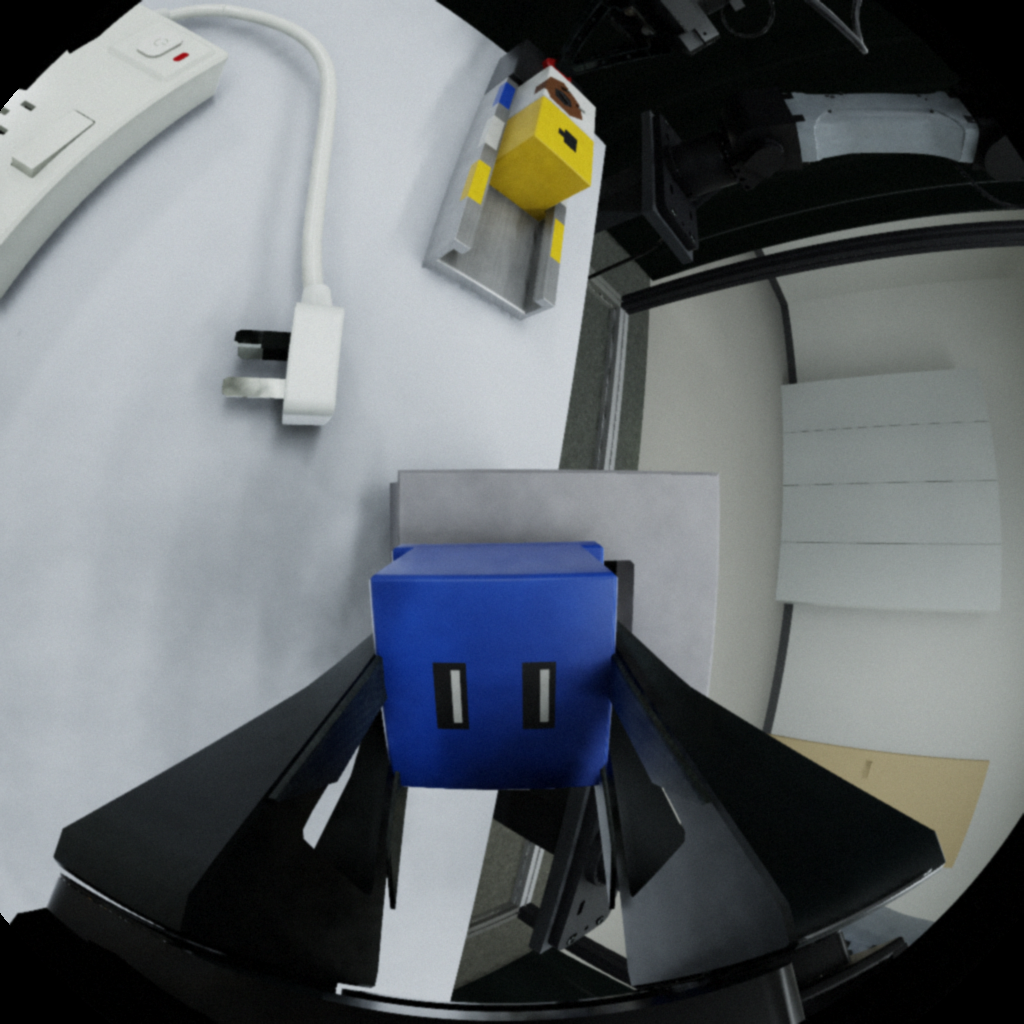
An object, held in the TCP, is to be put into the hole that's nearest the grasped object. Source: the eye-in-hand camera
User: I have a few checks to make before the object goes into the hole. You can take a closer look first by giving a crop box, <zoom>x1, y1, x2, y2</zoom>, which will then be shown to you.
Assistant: <zoom>290, 360, 760, 830</zoom>
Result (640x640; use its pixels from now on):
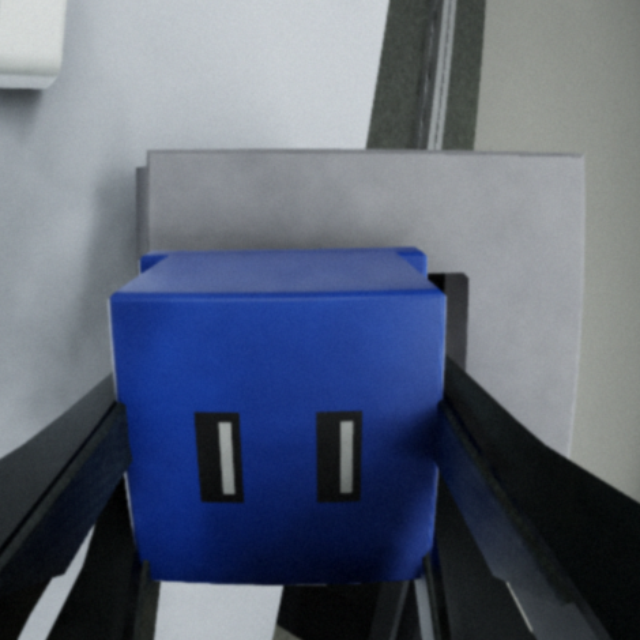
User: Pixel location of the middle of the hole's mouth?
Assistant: (334, 387)
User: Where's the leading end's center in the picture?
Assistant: (285, 360)
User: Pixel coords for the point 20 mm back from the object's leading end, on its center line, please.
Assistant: (283, 396)
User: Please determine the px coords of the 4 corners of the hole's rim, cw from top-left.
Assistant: (198, 273), (469, 272), (458, 483), (205, 488)
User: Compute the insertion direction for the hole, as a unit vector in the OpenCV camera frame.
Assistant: [-0.01, 0.00, 1.00]
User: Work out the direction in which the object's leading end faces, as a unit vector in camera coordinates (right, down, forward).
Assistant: [-0.01, -0.06, 1.00]
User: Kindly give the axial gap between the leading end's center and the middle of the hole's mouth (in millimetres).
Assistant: 2.5
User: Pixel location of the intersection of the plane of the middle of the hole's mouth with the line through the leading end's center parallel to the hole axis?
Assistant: (285, 357)
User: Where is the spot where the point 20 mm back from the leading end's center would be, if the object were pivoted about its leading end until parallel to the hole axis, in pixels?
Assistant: (283, 389)
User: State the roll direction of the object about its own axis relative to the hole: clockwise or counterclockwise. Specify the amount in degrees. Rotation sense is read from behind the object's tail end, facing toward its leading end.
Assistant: 1° counterclockwise
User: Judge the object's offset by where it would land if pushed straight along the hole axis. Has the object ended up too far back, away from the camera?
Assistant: No
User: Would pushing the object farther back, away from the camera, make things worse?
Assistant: No
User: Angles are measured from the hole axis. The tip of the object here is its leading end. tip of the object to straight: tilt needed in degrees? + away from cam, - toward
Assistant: +3°
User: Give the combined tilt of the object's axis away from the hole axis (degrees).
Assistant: 3
